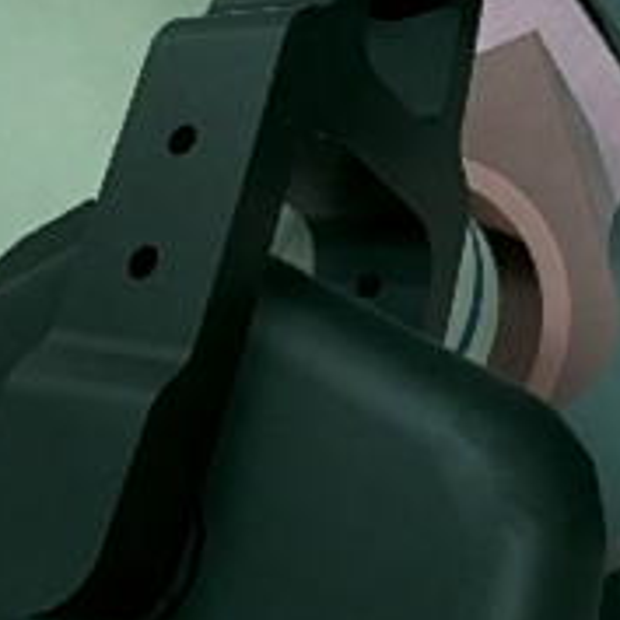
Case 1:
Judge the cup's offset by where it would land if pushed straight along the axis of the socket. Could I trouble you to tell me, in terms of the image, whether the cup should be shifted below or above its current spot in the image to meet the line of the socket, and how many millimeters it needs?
Below, 1.0 mm
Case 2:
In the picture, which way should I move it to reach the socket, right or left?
right
